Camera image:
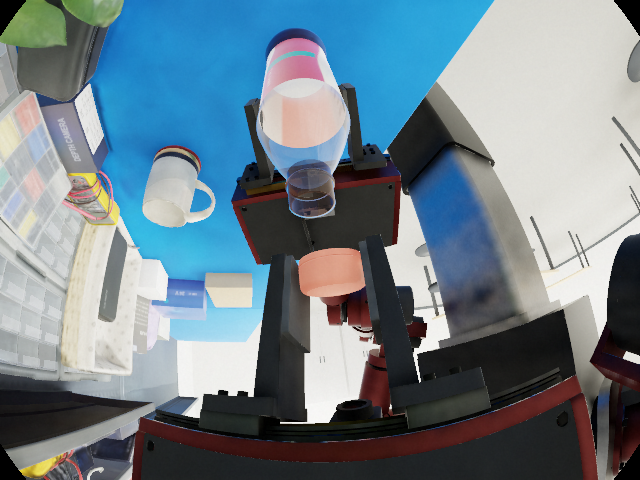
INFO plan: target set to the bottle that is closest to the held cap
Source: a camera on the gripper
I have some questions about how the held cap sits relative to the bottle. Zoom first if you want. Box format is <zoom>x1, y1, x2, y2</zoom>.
<zoom>220, 100, 430, 310</zoom>
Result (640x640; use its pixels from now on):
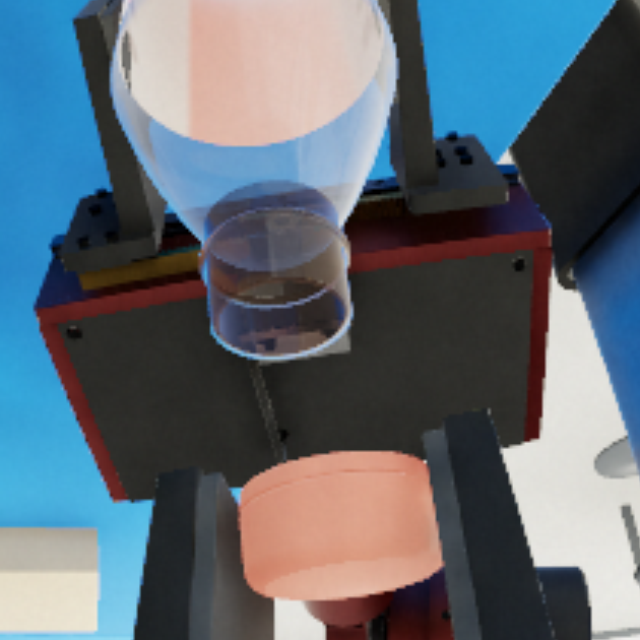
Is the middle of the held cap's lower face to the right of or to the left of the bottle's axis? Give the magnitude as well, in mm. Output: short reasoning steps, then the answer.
Leading end at (336, 485), bottle at (281, 321)
Gap along the axis ≈ 34.5 mm
Pushed straight on, it lands at (309, 302)
Its miss has a component of 29.8 px to the right
Scale that way ≈ 5.72 px/mm
Offset = 29.8 / 5.72 = 5.2 mm
Final answer: 5.2 mm right
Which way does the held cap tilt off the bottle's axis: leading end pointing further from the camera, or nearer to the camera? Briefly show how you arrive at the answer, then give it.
If it were straight, the held cap would be seen about 67° from end-on
It's seen about 71° from end-on
Its back end leans 71 - 67 = 4° further from the camera, so its leading end points nearer to the camera
Final answer: Nearer
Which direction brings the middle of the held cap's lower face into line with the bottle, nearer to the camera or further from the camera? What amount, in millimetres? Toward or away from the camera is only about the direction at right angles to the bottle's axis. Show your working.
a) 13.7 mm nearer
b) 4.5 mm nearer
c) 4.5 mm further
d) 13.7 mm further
Leading end at (336, 485), bottle at (281, 321)
Gap along the axis ≈ 34.5 mm
Pushed straight on, it lands at (309, 302)
Its miss has a component of 14.8 px nearer to the camera
Scale that way ≈ 3.31 px/mm
Offset = 14.8 / 3.31 = 4.5 mm
Final answer: c
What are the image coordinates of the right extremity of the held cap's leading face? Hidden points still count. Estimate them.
(432, 473)
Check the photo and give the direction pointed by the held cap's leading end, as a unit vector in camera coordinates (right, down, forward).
[-0.11, -0.91, 0.40]
